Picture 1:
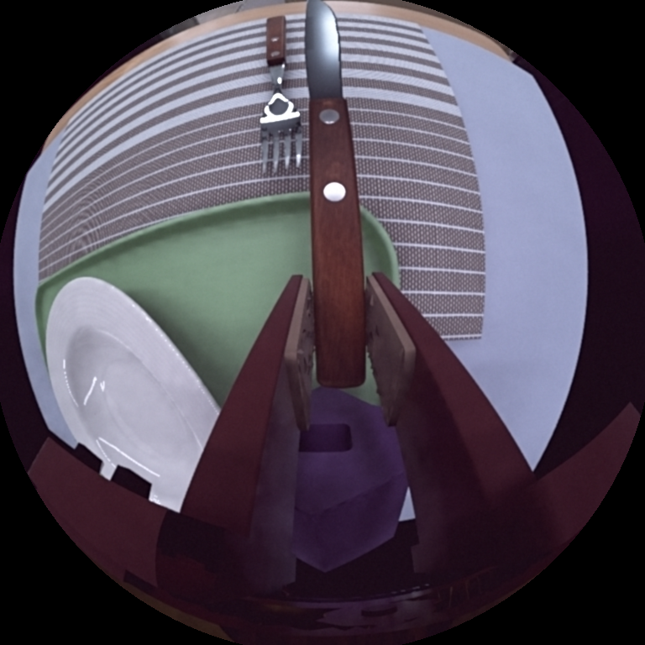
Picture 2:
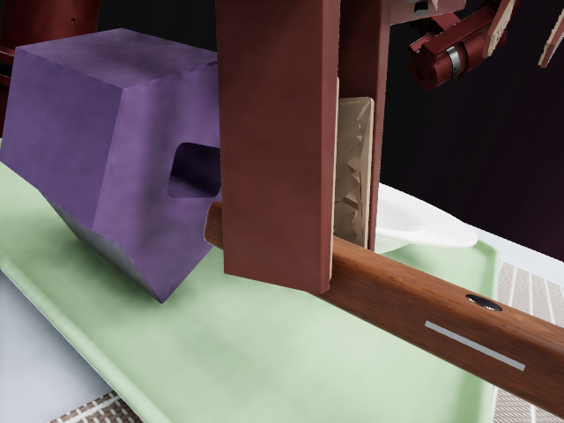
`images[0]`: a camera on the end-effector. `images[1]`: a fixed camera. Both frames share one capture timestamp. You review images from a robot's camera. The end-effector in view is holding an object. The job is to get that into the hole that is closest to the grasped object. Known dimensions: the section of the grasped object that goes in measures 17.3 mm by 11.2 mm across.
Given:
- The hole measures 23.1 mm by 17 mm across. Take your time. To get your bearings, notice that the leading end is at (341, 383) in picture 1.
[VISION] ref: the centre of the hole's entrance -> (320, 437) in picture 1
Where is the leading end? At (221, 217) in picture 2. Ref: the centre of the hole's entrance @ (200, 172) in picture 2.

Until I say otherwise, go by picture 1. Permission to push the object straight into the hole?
No. Tilt the object's tail end 5° away from the camera, pivoting on its leading end. Shift the object 8.6 mm left and 6.0 mm towards the camera. Then push it straight in.
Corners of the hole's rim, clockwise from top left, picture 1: (294, 424), (350, 423), (353, 451), (286, 451)
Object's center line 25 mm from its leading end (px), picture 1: (339, 315)
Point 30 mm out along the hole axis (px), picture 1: (313, 363)
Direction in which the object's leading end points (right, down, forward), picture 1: [0.05, 0.96, 0.26]
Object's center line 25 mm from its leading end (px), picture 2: (298, 253)
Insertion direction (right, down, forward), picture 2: [-0.80, -0.39, 0.46]
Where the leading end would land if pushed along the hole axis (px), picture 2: (174, 191)
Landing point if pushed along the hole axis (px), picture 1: (342, 426)
